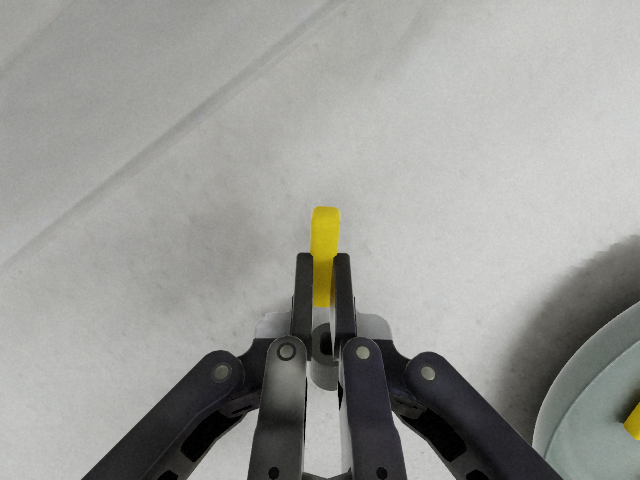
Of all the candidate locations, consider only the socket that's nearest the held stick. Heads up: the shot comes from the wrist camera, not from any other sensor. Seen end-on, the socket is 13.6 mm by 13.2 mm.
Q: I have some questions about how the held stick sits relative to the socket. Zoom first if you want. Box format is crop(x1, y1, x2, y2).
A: crop(240, 230, 430, 420)
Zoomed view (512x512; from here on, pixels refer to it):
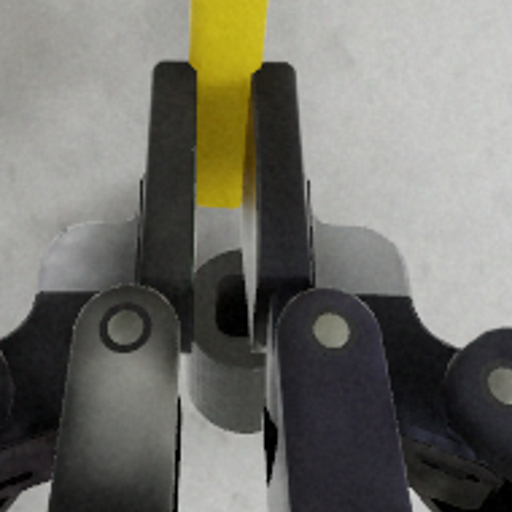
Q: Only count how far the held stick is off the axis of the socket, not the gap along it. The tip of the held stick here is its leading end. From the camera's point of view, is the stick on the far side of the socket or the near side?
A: The far side
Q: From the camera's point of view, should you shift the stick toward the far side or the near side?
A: The near side
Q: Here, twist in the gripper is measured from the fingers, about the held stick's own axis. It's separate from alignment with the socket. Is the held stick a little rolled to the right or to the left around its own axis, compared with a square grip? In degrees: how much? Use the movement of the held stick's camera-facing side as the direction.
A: 4° left
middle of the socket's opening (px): (249, 304)
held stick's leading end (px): (218, 188)
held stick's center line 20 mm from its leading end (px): (222, 112)
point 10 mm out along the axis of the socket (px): (251, 276)
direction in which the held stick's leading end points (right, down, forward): [-0.03, 0.74, 0.67]
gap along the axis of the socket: 29 mm
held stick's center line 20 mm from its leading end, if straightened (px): (220, 111)
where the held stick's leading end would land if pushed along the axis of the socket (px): (216, 278)
